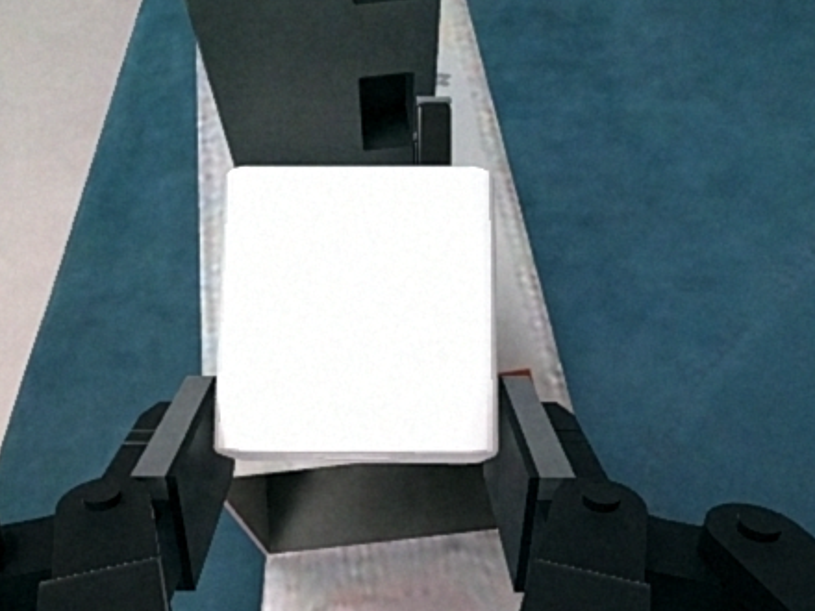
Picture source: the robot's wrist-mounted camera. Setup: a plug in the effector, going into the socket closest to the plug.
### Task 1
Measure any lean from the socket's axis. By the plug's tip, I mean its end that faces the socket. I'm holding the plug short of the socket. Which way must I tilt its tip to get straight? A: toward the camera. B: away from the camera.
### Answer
B
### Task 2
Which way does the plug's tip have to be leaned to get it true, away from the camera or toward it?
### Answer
Away
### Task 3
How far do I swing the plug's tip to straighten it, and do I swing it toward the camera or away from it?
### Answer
16°, away from the camera
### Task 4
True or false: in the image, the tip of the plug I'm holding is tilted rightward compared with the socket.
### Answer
True
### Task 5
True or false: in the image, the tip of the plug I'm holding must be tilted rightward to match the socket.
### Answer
False
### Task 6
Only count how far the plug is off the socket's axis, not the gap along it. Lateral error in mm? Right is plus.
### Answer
8.7 mm
